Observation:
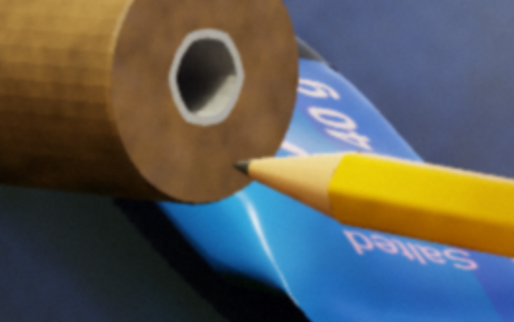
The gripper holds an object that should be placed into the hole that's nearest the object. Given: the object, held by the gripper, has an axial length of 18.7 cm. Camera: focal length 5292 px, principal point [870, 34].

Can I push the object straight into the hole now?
Not yet. Tilt the object's rear end 4 deg toward the top of the picture, pivoting on its leading end. Shift the object 0.84 cm toward the top of the picture and 0.35 cm to the far side. Then guide it straight in.
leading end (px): [234, 165]
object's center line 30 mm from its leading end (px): [452, 207]
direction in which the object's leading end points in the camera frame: [-0.76, -0.11, 0.64]
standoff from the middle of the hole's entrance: 0.89 cm
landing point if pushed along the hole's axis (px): [172, 159]
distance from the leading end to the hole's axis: 0.91 cm
